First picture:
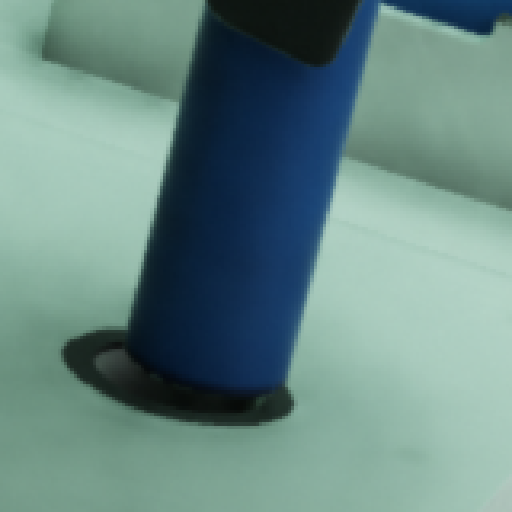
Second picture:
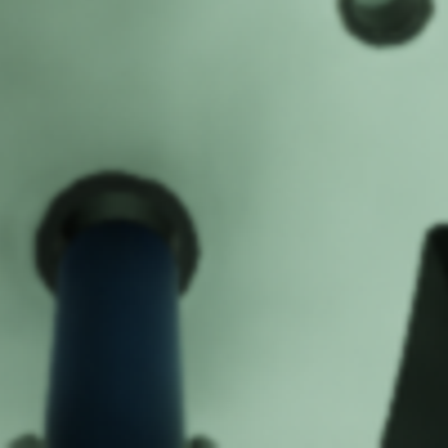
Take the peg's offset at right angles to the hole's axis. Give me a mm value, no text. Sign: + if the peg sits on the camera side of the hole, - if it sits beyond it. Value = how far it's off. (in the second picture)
-2.0
